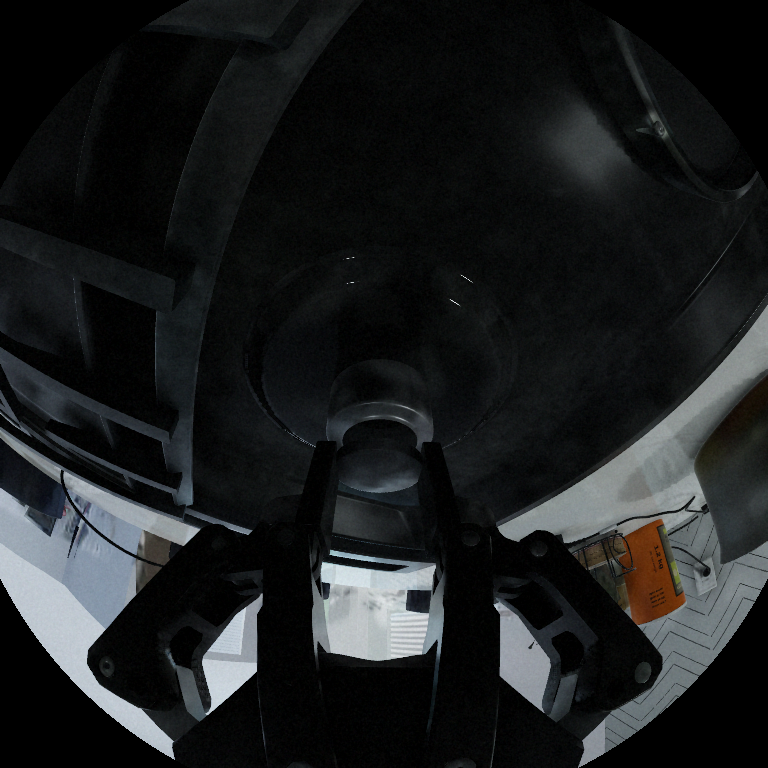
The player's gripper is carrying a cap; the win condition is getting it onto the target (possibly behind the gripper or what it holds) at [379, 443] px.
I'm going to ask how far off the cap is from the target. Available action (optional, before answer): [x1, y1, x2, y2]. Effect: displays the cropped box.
[270, 360, 430, 520]
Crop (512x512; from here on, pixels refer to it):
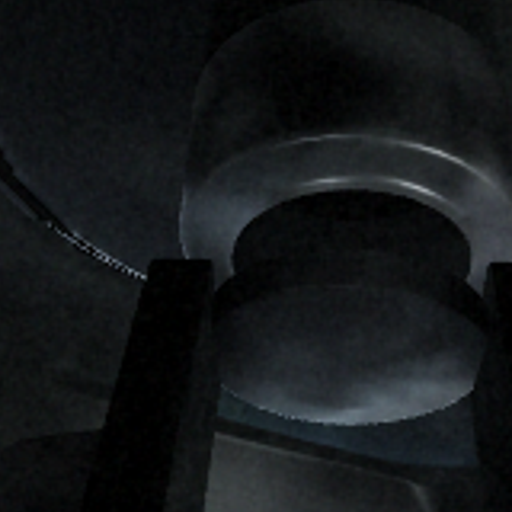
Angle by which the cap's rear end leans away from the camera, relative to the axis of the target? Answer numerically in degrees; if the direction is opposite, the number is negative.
1
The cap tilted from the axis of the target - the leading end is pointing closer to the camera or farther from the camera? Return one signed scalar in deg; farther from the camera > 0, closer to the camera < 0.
-1
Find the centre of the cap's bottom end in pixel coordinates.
(347, 325)
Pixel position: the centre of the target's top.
(350, 266)
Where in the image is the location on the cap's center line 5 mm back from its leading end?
(347, 361)
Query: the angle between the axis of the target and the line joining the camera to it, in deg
55°
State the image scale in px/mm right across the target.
7.8
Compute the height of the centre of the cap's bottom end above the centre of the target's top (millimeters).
9.1 mm
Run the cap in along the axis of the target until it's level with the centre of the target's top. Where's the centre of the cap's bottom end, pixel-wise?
(348, 264)
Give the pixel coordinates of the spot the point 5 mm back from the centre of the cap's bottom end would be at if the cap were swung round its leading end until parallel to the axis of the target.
(347, 361)
